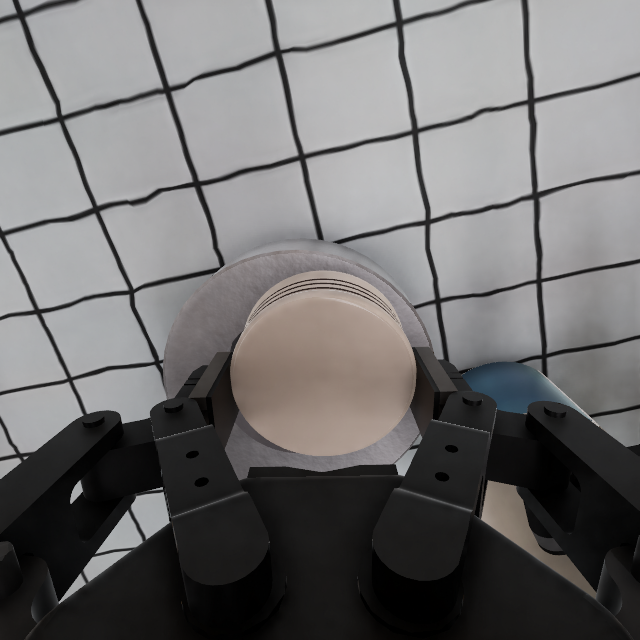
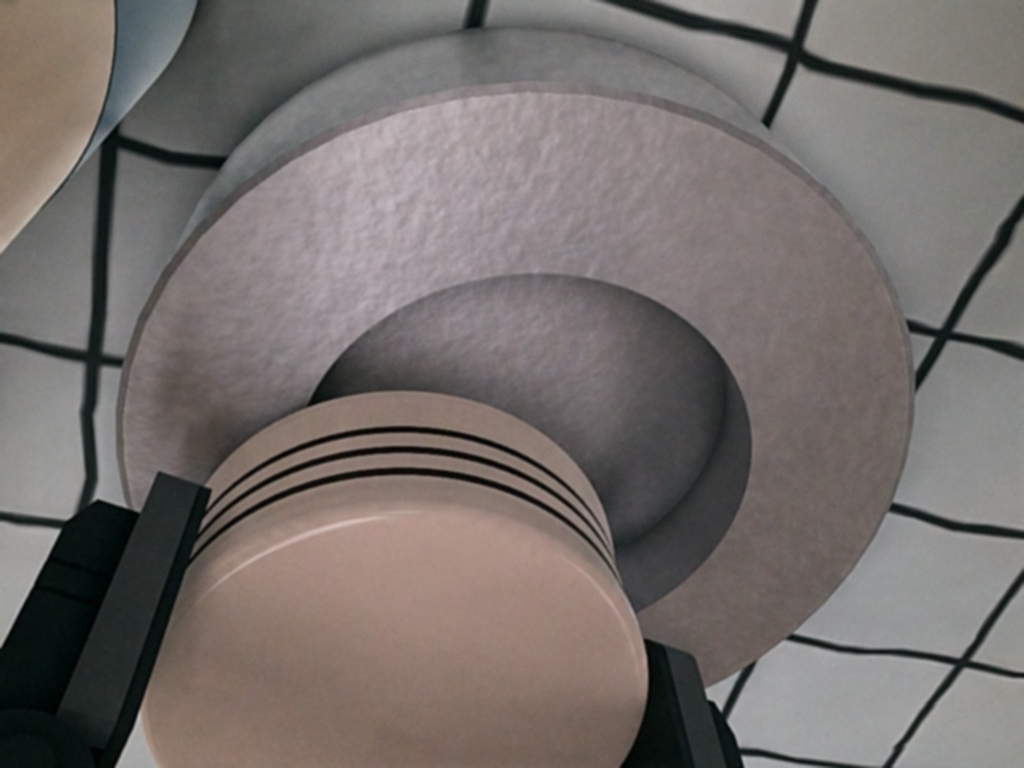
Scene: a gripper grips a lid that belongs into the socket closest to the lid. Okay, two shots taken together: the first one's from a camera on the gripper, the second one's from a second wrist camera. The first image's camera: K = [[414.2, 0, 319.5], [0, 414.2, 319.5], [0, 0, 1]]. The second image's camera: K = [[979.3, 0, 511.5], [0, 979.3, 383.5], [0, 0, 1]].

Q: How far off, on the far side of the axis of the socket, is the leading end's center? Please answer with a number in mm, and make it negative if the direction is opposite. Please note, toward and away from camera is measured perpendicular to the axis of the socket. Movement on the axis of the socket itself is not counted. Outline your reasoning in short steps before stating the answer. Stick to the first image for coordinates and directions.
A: The first image: leading end at (323, 347), socket at (298, 386)
The second image: leading end at (401, 577), socket at (525, 481)
Let g be the gap along the axis, d the offset away from the first image's camera, and s the offset to the right in the first image
s ≈ 8.3 mm
In the first image it looks -16.4 mm out along the axis: 0.48 g + 0.88 d - 0.04 s = -16.4
In the second image it looks 11.5 mm out along the axis: 0.61 g - 0.59 d - 0.52 s = 11.5
Solving: g = 5.4 mm, d = -21.2 mm
Final answer: -21.2

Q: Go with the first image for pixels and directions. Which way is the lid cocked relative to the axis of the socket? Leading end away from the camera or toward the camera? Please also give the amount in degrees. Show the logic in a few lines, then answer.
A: If it were straight, the lid would be seen about 23° from end-on
It's seen about 27° from end-on
Its back end leans 27 - 23 = 4° away from the camera, so its leading end points toward the camera
Final answer: Toward, 4°

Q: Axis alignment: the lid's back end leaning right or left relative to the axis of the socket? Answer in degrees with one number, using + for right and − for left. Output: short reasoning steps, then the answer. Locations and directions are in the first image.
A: Leading end at (323, 347)
20 mm back along its center line: (323, 373)
If it were straight, that would be at (322, 370)
The difference has a component of 1.1 px right
At about 2.85 px/mm, that's 1.1 / 2.85 = 0.4 mm
Its back end leans asin(0.4 / 20) = 1° that way, so its leading end points left
Final answer: 1
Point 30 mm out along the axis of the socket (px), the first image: (293, 427)
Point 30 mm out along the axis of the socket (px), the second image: (547, 631)
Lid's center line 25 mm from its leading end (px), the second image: (400, 705)
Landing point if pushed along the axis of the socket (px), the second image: (402, 553)
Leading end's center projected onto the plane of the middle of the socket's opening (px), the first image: (323, 342)

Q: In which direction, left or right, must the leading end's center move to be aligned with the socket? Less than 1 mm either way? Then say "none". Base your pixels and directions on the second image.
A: Right
